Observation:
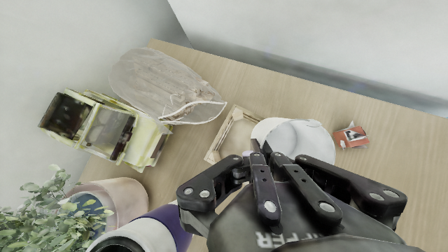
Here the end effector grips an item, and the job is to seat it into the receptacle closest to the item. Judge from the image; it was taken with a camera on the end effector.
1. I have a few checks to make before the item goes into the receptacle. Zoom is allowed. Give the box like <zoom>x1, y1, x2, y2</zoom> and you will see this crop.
<zoom>140, 10, 370, 240</zoom>
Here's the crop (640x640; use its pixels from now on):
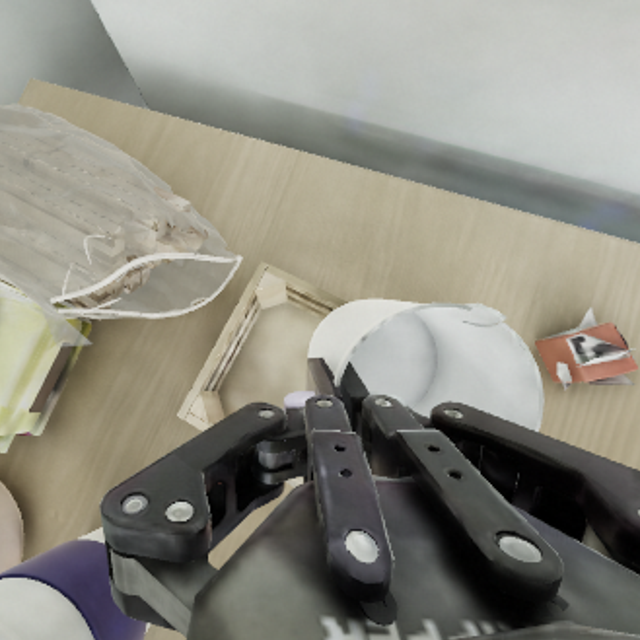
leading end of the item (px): (366,357)
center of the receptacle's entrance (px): (337,400)
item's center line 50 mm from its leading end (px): (400,382)
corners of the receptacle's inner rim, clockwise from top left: (264,270), (504,387), (423,555), (186,411)
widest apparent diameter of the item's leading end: 119 px
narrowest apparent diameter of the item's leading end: 113 px
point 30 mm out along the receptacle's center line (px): (343,400)
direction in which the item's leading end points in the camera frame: [0.04, -0.13, 0.99]
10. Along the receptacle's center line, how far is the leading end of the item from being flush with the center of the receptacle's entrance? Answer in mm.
Unclear from nearly end-on: roughly 0 to 20 mm. A side view would settle it.
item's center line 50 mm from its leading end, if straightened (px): (386,346)
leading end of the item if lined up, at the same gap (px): (339,400)
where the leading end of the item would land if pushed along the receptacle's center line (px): (362,359)
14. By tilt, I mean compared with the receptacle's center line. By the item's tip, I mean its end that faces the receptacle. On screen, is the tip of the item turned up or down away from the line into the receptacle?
up
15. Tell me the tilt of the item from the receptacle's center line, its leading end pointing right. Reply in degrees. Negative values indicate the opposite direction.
-6
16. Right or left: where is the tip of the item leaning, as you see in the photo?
left
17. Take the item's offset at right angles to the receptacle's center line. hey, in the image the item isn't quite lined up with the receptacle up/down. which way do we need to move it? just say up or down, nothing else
down
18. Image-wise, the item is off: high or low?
High
